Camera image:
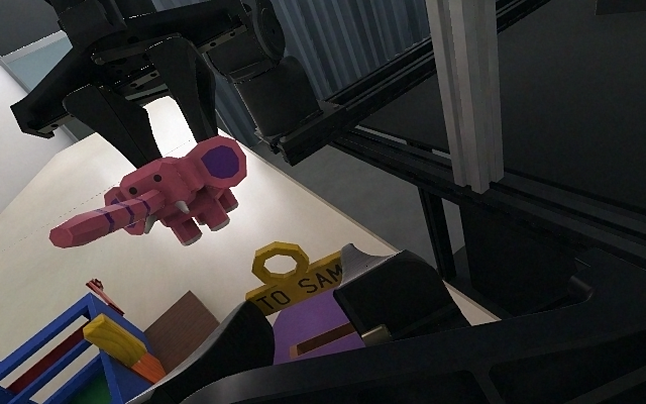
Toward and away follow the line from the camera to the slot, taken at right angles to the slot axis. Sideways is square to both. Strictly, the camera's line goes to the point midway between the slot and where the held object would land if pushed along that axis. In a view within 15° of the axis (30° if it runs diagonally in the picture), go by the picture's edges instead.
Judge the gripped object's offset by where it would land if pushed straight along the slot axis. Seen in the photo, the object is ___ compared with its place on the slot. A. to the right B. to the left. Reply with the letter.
B
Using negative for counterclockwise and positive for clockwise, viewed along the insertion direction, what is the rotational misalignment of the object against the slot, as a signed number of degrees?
+6°
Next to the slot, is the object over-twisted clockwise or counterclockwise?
clockwise
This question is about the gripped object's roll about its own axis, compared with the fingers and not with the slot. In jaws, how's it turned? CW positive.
+7°
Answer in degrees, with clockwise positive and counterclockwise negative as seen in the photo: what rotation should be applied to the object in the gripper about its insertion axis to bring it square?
-7°
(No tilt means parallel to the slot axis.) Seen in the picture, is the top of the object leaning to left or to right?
left
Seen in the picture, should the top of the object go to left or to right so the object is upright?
right
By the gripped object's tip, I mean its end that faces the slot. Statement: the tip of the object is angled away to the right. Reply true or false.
true
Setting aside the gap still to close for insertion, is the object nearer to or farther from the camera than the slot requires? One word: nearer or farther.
farther
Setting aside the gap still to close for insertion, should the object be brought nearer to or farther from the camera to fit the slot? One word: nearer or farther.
nearer
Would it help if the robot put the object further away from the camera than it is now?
No
